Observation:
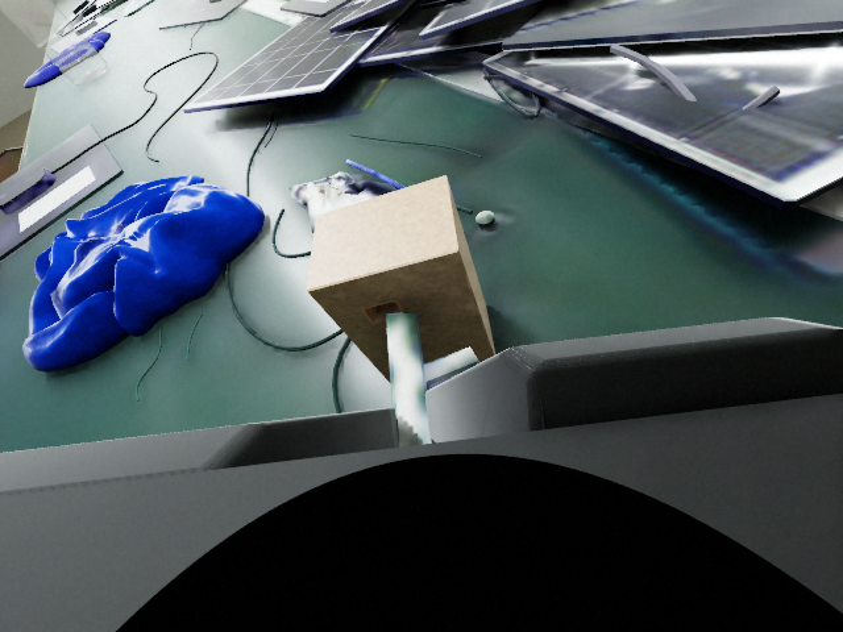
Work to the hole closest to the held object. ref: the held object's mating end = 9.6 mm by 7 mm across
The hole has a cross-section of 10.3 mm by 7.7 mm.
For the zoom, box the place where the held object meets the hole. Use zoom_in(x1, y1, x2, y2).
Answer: zoom_in(340, 250, 520, 430)
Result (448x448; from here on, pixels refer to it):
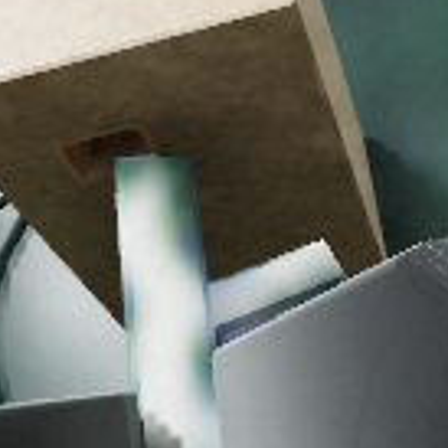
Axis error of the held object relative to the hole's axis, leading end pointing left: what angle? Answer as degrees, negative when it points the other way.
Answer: 0
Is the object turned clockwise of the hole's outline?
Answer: Yes.
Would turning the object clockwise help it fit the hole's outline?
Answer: No.
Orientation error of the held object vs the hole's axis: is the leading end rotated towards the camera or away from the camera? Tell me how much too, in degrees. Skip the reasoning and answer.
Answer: 1 degree towards
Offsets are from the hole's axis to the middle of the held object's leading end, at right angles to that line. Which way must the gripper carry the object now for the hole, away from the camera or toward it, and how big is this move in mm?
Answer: Away from the camera, 3.0 mm.
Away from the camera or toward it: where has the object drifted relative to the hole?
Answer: Toward it
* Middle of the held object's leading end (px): x=153, y=167
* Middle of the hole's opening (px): x=109, y=154
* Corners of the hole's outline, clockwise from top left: x=58, y=146, x=136, y=127, x=158, y=161, x=83, y=179
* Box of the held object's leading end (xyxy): [115, 149, 192, 183]
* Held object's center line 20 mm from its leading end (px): x=158, y=317
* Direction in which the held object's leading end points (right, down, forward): [-0.06, -0.82, 0.57]
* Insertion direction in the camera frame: [-0.06, -0.81, 0.58]
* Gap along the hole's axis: 4.2 mm
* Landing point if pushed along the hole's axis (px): x=152, y=139
